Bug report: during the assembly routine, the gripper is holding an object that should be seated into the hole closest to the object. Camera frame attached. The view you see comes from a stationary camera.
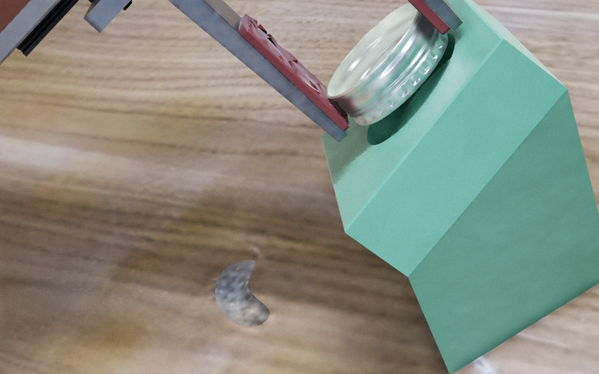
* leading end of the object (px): (403, 79)
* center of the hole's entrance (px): (410, 89)
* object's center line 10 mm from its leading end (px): (380, 57)
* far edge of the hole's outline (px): (396, 78)
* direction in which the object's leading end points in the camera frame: [0.71, 0.65, 0.27]
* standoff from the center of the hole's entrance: 2 mm
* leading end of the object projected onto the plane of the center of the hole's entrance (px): (409, 84)
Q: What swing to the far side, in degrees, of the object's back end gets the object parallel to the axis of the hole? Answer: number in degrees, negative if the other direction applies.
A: +1
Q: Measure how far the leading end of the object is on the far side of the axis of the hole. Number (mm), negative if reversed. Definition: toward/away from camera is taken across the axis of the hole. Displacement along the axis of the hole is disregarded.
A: +4
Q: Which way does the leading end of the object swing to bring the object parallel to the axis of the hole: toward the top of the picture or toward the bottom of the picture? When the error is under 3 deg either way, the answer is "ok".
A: up
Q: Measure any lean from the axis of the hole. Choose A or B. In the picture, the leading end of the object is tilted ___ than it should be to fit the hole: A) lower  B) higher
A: A
